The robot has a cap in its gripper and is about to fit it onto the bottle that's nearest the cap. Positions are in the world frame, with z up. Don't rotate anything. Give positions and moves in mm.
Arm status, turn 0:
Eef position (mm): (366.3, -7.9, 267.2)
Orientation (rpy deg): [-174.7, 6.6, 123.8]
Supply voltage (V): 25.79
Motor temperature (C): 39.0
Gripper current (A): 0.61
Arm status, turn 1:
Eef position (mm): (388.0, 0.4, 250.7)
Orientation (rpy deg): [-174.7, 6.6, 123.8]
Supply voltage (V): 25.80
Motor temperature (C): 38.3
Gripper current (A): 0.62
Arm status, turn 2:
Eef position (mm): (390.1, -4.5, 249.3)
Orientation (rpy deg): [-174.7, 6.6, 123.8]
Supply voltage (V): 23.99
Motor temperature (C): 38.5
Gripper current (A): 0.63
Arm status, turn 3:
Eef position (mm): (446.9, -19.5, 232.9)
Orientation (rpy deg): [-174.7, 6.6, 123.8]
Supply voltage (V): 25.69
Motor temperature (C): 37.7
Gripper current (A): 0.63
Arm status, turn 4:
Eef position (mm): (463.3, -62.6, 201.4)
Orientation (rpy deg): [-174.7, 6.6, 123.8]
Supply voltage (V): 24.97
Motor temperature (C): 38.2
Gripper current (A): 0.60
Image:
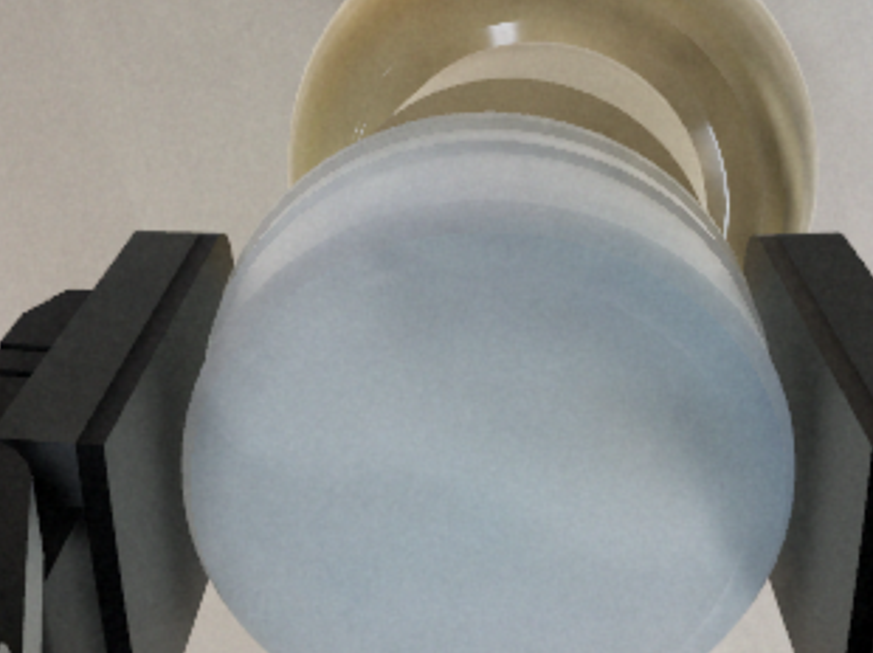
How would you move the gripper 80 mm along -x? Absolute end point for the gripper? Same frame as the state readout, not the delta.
(383.3, -62.6, 201.4)

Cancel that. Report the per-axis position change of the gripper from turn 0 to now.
(97.0, -54.7, -65.8)
